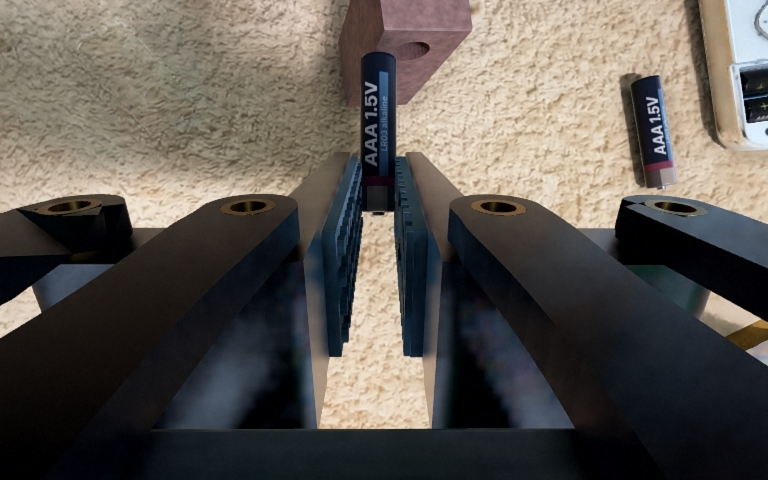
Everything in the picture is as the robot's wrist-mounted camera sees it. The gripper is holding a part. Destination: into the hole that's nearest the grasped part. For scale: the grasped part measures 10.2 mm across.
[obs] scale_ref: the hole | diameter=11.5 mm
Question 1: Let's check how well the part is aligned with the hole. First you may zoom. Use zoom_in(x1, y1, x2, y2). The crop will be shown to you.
zoom_in(270, 0, 500, 230)
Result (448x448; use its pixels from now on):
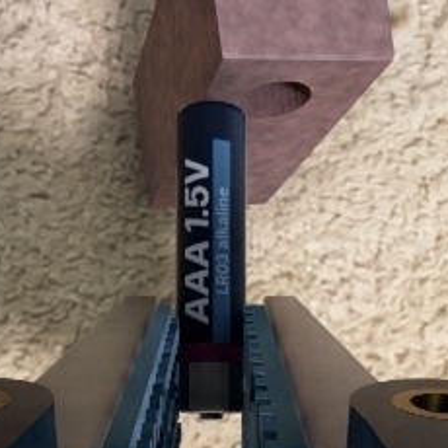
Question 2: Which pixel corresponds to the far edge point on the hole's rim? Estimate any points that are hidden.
(273, 117)
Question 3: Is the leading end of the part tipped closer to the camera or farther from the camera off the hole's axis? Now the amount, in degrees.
farther, 1°
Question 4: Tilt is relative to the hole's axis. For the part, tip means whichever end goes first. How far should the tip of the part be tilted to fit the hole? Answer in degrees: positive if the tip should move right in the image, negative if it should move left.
-7°
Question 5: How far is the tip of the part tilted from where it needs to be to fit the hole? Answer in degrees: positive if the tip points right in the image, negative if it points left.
+7°
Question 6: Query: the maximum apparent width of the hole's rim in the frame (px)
77 px
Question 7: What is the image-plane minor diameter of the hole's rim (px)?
34 px
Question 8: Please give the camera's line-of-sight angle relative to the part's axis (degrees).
66°
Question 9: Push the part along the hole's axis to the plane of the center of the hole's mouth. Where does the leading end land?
(208, 94)
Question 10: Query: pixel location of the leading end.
(211, 114)
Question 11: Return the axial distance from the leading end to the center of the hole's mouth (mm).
2.9 mm
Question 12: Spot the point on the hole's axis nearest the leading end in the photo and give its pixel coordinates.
(275, 119)
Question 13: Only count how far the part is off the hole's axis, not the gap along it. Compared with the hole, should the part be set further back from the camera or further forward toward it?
Further back
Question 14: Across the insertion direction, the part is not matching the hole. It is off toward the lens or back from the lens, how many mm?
Toward the lens, 5.5 mm.
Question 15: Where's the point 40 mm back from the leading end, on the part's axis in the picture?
(211, 389)
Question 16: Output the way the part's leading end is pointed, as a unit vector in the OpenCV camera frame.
[0.00, -1.00, -0.01]
